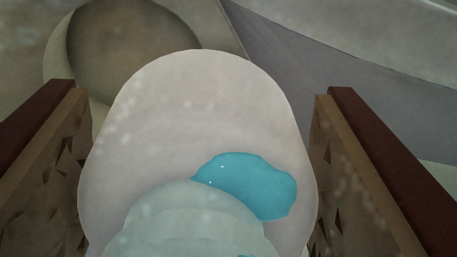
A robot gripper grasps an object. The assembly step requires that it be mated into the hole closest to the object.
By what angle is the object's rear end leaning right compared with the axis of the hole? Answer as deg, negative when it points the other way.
-4

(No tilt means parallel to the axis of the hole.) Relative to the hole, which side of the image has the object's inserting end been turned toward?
Right

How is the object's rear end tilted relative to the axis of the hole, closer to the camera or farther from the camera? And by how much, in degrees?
1 deg farther

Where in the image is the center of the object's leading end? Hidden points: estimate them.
[202, 140]

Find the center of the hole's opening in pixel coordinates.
[127, 78]

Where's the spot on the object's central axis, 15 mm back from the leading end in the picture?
[199, 189]

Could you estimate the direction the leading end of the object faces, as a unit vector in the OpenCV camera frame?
[-0.03, -0.42, 0.91]

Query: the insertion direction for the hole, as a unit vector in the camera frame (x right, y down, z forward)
[-0.10, -0.41, 0.90]

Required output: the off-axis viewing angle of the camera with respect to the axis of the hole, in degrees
20

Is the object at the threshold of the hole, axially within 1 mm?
No

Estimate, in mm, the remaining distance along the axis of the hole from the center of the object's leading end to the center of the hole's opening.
28.9 mm

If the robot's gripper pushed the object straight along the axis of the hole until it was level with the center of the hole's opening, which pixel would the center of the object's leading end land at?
[196, 83]
